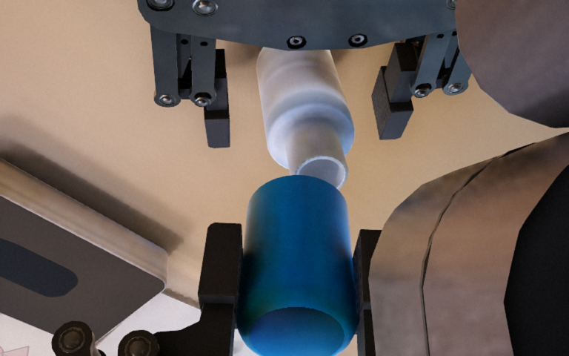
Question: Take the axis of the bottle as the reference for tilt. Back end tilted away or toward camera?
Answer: toward

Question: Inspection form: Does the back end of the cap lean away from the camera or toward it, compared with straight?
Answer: The back end leans 2° toward the camera.

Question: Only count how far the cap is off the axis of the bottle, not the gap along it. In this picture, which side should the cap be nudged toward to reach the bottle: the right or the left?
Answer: It should be nudged toward the right.

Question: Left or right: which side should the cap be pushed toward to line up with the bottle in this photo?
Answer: right

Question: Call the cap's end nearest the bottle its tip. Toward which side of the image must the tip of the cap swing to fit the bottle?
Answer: Left
